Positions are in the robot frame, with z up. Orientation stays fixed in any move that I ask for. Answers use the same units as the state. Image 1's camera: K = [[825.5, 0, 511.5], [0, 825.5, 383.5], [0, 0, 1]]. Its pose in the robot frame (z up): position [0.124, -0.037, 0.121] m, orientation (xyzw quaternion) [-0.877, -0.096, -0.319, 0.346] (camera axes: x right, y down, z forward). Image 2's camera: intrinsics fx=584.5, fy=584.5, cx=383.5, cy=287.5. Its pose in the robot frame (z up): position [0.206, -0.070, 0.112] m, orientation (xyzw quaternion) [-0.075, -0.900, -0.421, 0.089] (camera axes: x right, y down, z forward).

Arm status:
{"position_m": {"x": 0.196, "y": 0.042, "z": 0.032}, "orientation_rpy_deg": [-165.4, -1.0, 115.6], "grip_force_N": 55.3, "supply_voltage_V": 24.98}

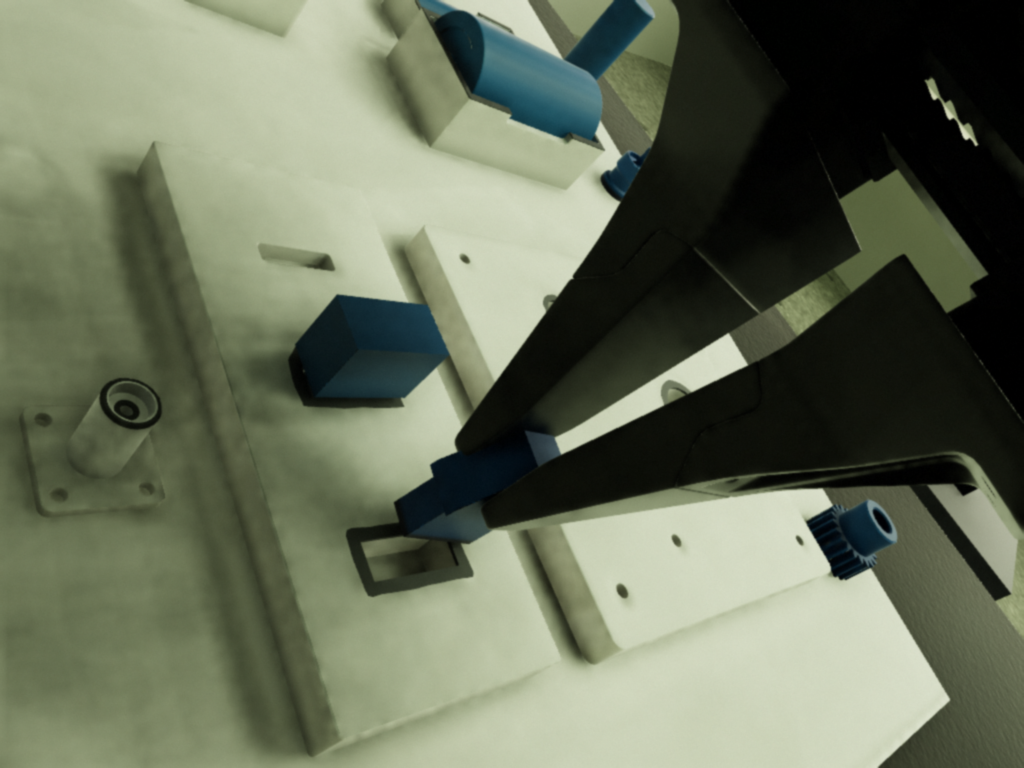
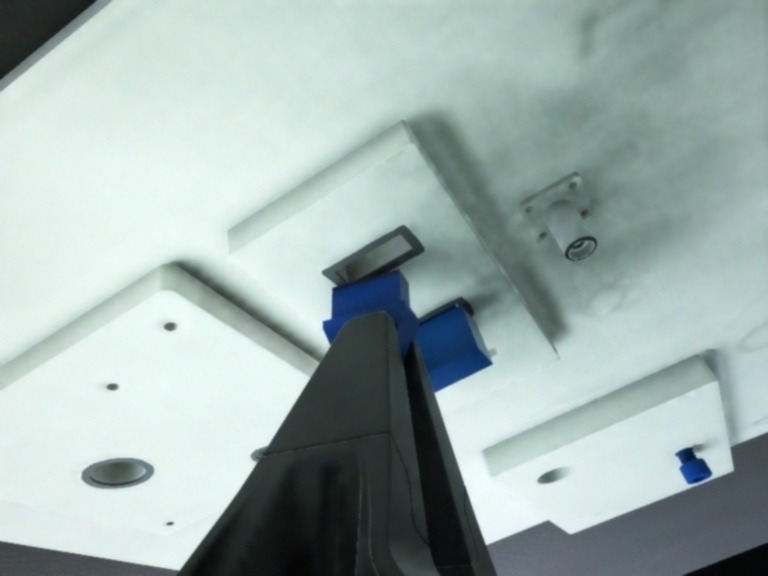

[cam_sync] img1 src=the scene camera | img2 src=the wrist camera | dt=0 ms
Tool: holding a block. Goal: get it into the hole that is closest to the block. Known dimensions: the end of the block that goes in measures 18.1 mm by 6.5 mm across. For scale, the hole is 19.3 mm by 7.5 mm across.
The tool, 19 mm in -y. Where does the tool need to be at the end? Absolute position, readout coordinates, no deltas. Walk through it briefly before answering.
Now at {"x": 0.196, "y": 0.042, "z": 0.032}
Move by {"x": 0.000, "y": -0.019, "z": 0.000}
x: 0.196 + 0.000 = 0.196
y: 0.042 - 0.019 = 0.023
z: 0.032 + 0.000 = 0.032
=> {"x": 0.196, "y": 0.023, "z": 0.032}
